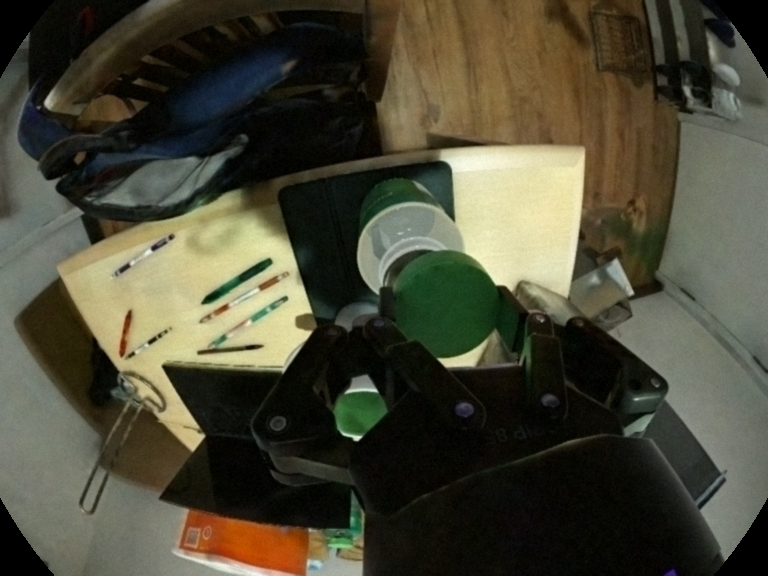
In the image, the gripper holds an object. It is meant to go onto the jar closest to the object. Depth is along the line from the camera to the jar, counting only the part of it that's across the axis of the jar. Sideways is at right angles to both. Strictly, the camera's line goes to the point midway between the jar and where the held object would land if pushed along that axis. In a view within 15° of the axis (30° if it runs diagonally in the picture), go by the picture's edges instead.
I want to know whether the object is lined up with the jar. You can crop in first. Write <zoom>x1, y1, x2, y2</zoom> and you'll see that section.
<zoom>360, 220, 540, 400</zoom>
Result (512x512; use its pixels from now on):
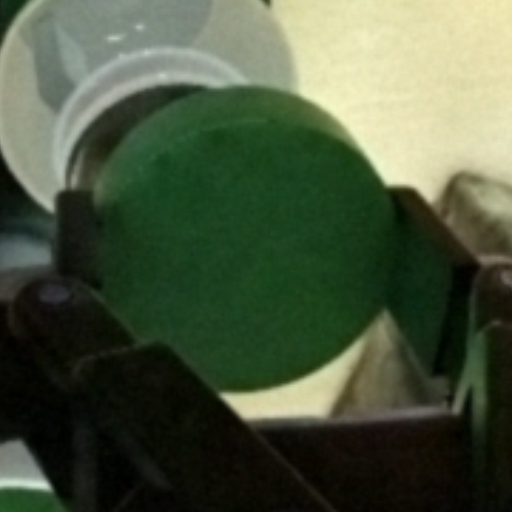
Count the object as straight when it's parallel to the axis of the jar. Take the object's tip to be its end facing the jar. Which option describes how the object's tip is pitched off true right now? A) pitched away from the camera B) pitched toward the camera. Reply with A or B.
A
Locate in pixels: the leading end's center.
x=234, y=225
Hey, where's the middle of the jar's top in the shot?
x=173, y=185
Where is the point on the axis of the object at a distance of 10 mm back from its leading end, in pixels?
x=243, y=249
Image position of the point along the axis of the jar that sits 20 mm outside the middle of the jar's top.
x=189, y=235
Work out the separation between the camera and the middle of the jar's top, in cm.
19.1 cm
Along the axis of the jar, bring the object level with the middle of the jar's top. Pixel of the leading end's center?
x=216, y=179
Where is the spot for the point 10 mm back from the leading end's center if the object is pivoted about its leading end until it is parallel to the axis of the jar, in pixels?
x=245, y=254
